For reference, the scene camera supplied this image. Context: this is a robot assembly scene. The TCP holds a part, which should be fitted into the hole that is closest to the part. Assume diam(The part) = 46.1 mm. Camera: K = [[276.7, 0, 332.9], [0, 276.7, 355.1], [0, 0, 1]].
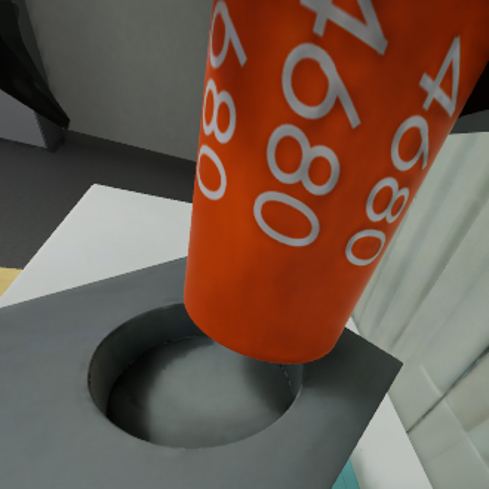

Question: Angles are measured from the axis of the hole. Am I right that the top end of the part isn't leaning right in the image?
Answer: No
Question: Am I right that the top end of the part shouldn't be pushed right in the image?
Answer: Yes
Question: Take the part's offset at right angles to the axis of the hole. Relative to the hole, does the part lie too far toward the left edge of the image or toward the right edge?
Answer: It lies too far toward the right edge.
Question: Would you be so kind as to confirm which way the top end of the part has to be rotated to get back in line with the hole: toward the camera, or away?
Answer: Toward
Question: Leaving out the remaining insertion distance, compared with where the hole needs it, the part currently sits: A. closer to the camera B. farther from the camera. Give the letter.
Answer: B
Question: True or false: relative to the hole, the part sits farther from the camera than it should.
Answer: True
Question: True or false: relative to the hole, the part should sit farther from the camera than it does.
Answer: False
